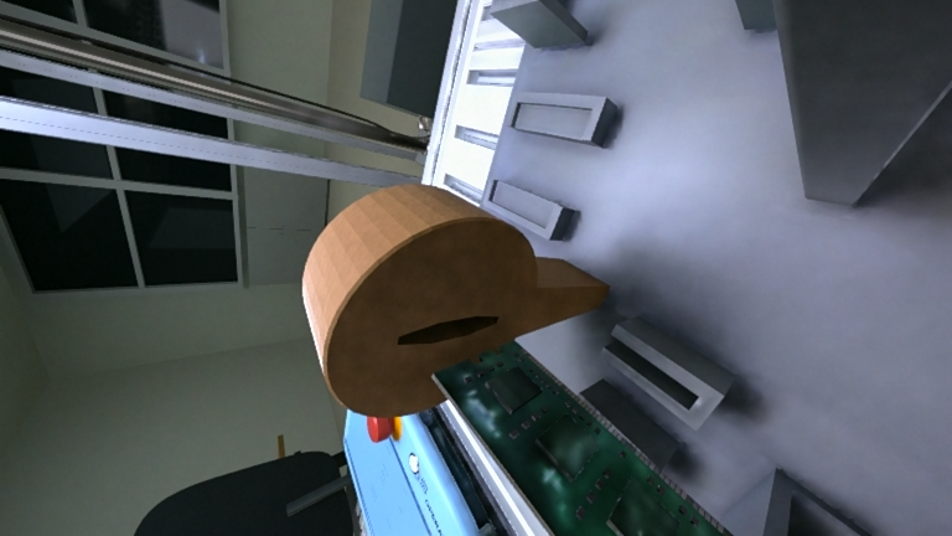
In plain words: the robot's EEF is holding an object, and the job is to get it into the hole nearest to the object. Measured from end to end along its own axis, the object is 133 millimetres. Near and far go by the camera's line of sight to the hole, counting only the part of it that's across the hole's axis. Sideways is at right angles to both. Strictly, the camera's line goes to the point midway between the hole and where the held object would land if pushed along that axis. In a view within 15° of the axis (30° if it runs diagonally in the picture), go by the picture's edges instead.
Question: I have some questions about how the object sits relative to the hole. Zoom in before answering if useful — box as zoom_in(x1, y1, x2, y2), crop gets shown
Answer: zoom_in(290, 196, 630, 536)
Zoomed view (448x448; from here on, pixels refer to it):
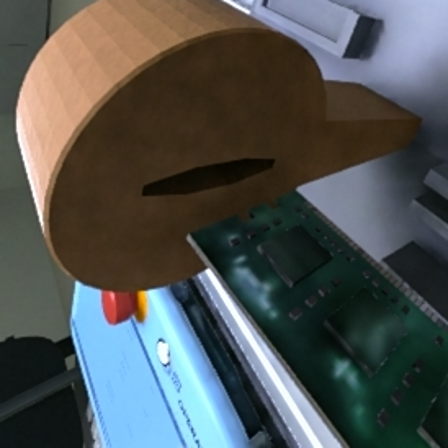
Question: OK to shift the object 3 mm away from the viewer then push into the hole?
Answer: Not yet. That move goes the wrong way. Tilt the object's tail end 3° to the left and 4° toward the viewer, pivoting on its leading end. Shift the object 3 mm toward the viewer. Then guide it straight in.
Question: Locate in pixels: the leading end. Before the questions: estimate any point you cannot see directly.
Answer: (248, 210)
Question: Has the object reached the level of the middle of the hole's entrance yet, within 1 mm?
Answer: No
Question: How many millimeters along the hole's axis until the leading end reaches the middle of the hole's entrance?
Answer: 9 mm
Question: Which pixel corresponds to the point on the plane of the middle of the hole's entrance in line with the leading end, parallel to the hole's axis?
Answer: (224, 181)
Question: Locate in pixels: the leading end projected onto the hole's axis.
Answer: (241, 205)
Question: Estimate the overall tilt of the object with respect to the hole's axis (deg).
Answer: 5°
